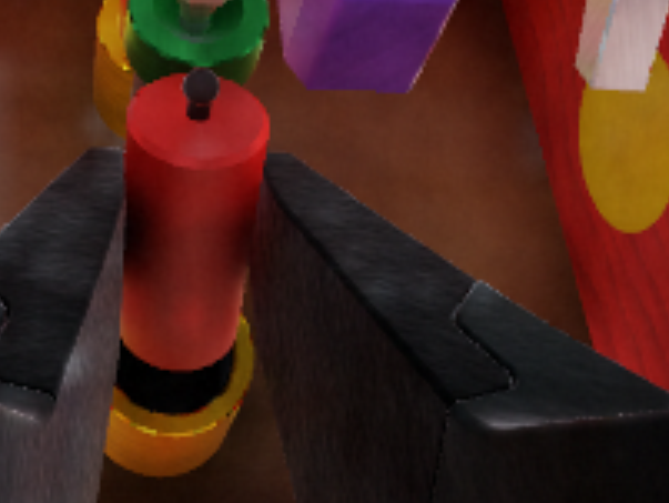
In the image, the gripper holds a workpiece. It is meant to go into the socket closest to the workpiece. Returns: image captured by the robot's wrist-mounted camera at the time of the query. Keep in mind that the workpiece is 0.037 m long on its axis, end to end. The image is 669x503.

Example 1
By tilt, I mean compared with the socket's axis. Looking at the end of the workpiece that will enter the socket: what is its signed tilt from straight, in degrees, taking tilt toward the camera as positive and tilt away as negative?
16°
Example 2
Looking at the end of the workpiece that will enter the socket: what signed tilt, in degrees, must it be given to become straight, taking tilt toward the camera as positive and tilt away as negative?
-16°
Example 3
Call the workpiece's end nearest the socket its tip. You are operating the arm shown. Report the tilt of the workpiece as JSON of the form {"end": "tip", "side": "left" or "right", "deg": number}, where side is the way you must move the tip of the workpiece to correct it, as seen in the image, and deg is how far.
{"end": "tip", "side": "left", "deg": 6}
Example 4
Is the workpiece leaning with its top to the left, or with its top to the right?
Top to the left
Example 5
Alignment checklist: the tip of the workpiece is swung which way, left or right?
right
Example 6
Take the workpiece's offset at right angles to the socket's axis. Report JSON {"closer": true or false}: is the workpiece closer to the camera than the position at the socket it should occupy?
{"closer": false}
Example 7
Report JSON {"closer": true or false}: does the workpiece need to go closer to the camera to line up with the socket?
{"closer": true}
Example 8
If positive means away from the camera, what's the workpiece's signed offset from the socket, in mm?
+2 mm
